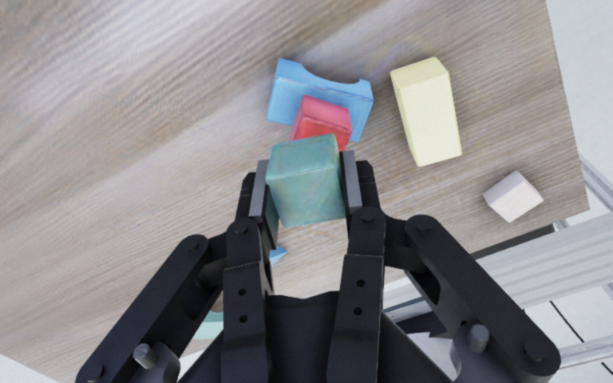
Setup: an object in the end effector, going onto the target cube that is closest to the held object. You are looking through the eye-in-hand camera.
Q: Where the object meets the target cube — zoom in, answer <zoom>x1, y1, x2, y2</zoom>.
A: <zoom>220, 90, 410, 280</zoom>
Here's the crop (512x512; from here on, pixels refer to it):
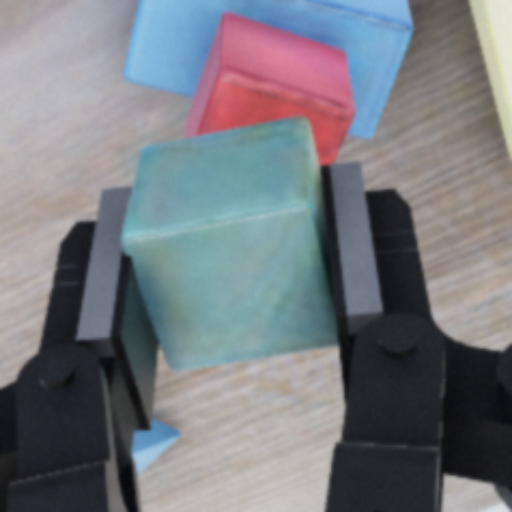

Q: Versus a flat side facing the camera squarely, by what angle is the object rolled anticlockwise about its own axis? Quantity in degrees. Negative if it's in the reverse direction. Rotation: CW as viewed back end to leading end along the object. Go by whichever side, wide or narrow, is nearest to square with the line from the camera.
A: +15

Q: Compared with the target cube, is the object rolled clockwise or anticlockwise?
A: Anticlockwise

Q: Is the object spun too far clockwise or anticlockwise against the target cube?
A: anticlockwise

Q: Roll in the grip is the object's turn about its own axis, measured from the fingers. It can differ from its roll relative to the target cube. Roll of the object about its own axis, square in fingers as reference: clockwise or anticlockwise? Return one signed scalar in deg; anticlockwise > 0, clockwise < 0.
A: +6

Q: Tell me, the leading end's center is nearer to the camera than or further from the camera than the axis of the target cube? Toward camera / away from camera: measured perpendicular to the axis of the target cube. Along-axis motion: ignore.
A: Nearer

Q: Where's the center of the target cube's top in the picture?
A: (265, 151)

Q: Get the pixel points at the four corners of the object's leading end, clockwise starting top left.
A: (137, 144), (309, 110), (339, 247), (181, 275)

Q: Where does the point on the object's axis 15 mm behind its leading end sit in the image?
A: (239, 245)

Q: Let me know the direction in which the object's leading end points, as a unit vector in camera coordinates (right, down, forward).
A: [0.03, -0.60, 0.80]

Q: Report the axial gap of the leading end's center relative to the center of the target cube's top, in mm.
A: 26.5

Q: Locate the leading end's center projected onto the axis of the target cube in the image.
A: (268, 225)

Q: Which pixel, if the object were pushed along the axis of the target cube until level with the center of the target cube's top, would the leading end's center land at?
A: (241, 125)

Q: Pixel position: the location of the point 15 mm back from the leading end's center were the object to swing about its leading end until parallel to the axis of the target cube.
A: (241, 246)
